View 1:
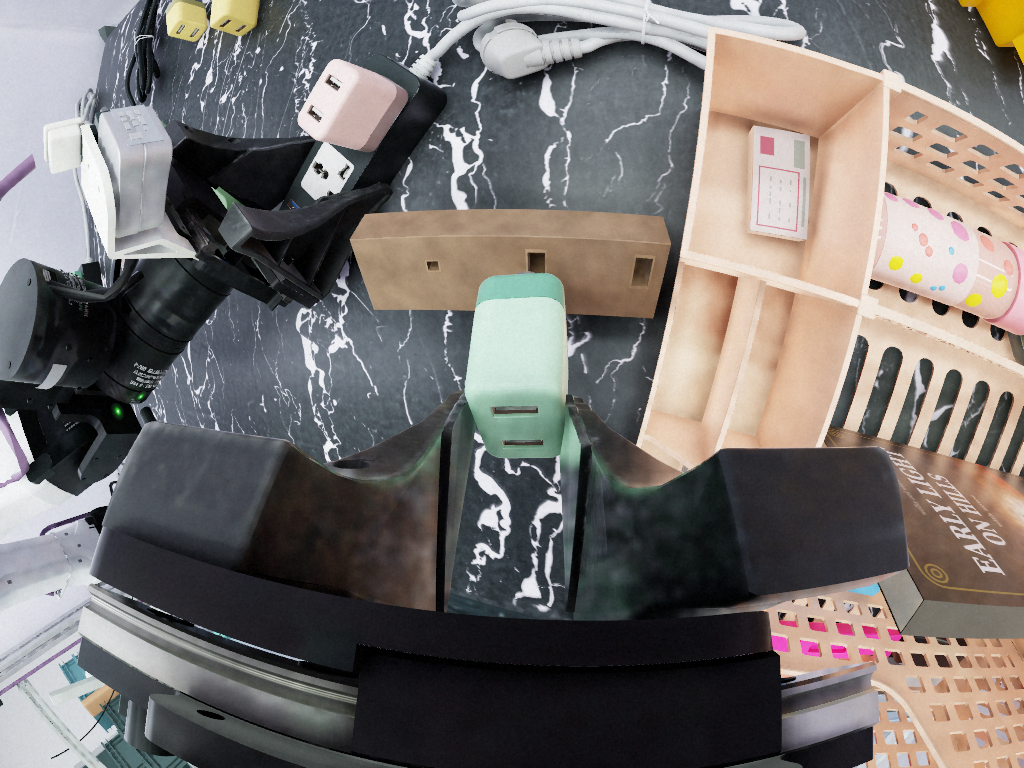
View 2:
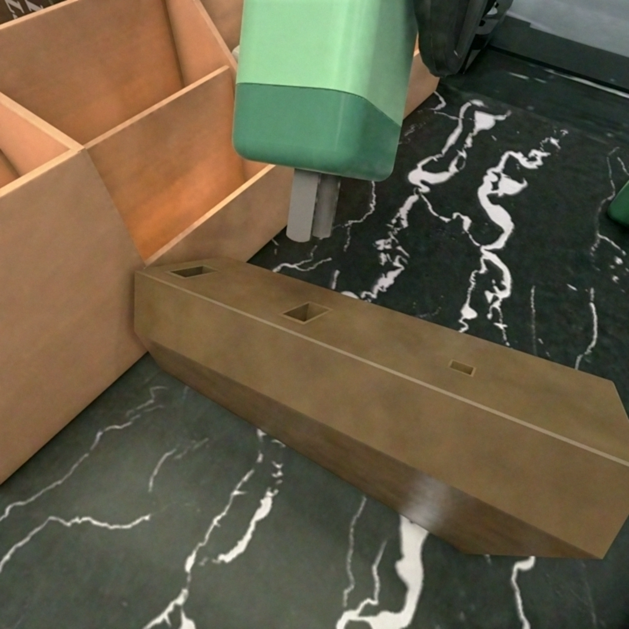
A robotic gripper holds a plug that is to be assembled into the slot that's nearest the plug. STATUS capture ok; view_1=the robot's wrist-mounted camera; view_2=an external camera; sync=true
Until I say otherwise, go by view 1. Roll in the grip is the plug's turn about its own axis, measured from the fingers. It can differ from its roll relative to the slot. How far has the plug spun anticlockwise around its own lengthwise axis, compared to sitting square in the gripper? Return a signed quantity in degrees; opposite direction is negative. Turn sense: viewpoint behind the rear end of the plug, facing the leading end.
6
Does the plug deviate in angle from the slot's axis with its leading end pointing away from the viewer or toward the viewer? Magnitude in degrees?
0°
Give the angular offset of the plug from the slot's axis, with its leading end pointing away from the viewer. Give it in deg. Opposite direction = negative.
0
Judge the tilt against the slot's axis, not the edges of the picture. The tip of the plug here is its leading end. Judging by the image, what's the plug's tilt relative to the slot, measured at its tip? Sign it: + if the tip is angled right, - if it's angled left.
-2°
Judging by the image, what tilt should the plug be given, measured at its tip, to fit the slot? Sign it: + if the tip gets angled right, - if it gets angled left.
2°
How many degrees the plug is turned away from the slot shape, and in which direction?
5° counterclockwise
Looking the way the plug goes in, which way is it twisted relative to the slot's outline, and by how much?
Counterclockwise, 5°
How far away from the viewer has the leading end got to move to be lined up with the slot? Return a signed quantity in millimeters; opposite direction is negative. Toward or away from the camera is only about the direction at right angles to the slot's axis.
8.3
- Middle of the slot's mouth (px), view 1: (536, 267)
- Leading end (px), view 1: (528, 285)
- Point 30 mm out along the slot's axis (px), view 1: (531, 317)
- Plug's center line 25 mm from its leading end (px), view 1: (525, 335)
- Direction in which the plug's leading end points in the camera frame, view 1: [0.07, -0.80, 0.59]
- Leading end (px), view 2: (309, 239)
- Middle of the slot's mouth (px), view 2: (306, 311)
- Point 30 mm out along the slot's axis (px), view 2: (325, 206)
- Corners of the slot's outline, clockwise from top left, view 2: (282, 313), (309, 302), (329, 309), (304, 322)
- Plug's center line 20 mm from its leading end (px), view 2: (321, 154)
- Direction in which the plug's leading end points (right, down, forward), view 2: [-0.15, 0.93, 0.33]
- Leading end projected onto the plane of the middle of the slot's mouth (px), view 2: (296, 320)
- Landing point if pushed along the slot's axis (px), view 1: (532, 250)
